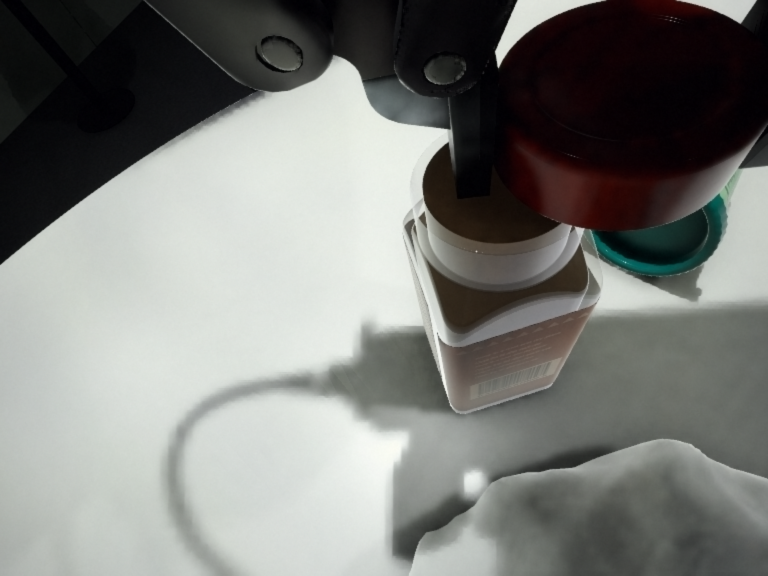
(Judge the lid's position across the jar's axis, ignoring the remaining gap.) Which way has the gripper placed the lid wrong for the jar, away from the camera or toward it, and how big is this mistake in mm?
Away from the camera, 9.1 mm.
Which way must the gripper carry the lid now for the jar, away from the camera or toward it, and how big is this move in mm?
Toward the camera, 9.1 mm.
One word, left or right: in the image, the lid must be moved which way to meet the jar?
left
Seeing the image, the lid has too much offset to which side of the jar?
The right
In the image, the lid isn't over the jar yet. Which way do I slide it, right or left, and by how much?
Left, 18.6 mm
